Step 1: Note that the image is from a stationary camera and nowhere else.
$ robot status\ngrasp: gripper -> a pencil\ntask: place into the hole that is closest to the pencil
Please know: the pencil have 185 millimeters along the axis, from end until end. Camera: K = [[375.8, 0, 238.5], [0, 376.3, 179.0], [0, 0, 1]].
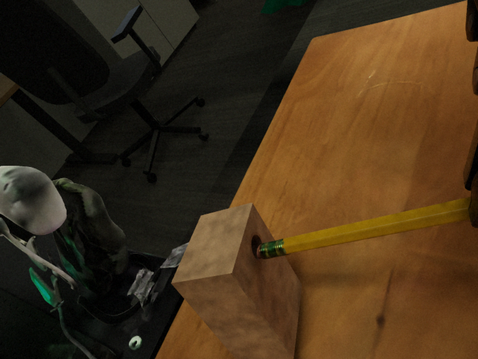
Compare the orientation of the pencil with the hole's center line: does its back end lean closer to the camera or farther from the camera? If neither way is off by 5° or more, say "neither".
closer
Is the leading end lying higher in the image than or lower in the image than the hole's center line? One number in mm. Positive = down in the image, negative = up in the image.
2.7
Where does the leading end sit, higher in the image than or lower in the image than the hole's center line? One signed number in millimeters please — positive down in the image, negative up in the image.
2.7
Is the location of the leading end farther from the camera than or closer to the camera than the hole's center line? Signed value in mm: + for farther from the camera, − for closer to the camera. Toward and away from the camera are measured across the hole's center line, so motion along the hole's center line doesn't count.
-1.1
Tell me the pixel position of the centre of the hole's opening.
(257, 247)
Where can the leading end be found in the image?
(258, 252)
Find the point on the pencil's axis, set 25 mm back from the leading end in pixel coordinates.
(298, 244)
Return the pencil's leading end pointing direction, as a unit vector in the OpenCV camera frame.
[-0.72, 0.28, 0.63]
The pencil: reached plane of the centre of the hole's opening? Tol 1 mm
yes
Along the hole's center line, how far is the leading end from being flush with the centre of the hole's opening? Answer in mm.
0.7 mm
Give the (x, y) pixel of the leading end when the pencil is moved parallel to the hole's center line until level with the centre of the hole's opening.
(257, 252)
